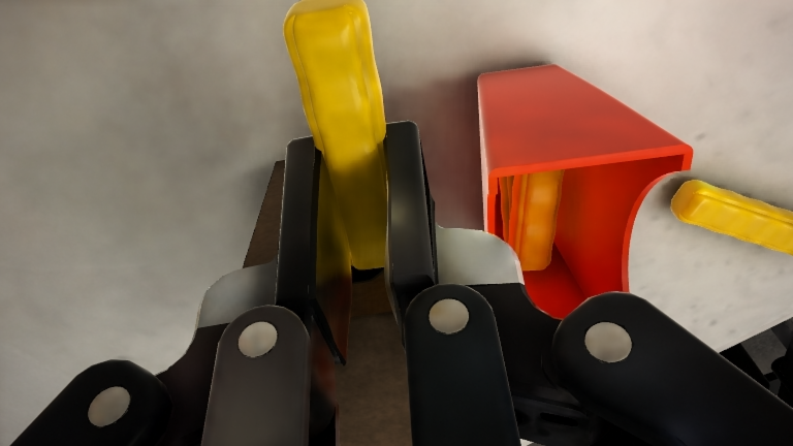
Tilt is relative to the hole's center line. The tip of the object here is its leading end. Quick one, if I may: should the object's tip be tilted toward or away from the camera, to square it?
Toward

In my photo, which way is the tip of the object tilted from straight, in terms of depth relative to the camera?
Away from the camera

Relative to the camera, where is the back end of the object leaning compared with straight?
Toward the camera

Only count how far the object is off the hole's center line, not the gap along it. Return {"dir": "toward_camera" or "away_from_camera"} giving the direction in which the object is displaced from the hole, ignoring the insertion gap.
{"dir": "toward_camera"}

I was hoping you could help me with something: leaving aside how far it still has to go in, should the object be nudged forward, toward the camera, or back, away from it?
back

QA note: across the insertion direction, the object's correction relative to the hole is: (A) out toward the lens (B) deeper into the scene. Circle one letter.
B

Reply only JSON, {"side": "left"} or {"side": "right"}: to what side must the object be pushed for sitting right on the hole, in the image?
{"side": "left"}
